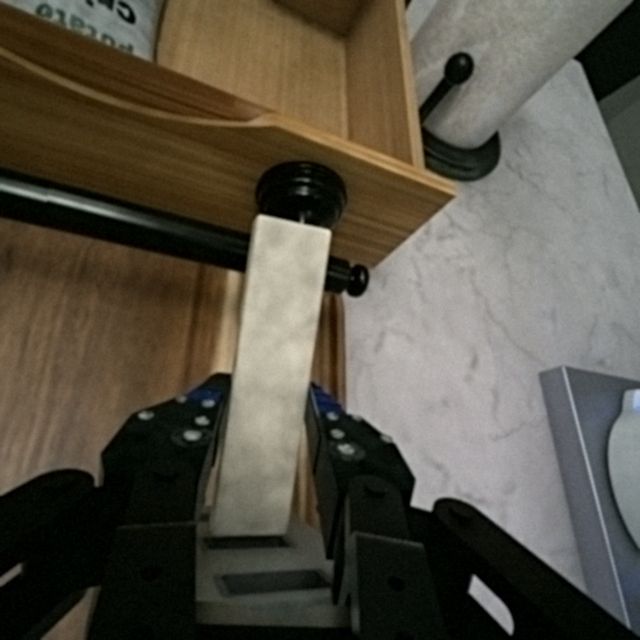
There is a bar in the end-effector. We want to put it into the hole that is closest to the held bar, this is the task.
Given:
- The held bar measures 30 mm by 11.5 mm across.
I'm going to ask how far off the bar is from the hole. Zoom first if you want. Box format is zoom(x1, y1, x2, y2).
zoom(170, 260, 540, 630)
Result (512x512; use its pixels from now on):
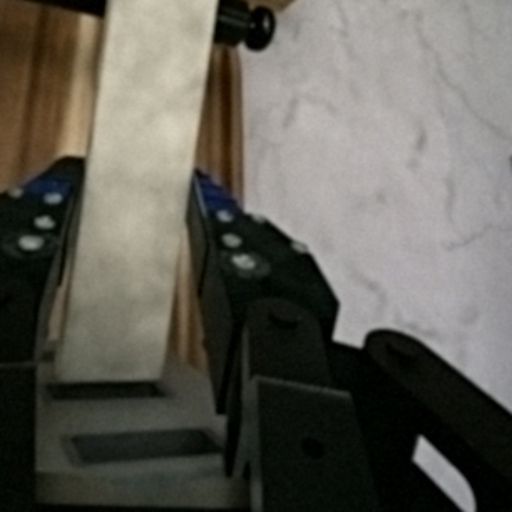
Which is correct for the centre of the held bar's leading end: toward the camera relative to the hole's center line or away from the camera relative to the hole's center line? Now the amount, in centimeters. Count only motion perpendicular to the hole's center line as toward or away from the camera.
0.0 cm
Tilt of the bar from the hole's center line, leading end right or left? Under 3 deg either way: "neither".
neither
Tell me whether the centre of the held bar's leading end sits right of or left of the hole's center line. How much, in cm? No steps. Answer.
0.0 cm
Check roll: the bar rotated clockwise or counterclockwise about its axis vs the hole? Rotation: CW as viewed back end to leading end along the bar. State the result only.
clockwise
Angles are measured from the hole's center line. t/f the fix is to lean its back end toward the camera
false
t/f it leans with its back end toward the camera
true
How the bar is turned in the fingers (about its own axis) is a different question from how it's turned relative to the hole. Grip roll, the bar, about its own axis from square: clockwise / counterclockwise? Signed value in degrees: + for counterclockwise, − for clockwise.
10
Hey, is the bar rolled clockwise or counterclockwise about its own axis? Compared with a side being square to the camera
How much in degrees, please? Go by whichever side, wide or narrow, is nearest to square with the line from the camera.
counterclockwise, 12 deg
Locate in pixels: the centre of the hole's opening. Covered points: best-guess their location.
(106, 390)
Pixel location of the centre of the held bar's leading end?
(107, 372)
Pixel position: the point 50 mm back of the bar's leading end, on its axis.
(133, 202)
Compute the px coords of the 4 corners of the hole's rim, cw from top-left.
(45, 384), (152, 382), (168, 397), (53, 401)
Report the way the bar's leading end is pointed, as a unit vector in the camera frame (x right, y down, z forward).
[-0.15, 0.99, 0.00]
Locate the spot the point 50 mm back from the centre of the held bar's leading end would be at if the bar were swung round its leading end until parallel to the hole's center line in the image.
(130, 197)
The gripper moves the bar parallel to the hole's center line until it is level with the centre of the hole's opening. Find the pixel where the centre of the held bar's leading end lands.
(105, 390)
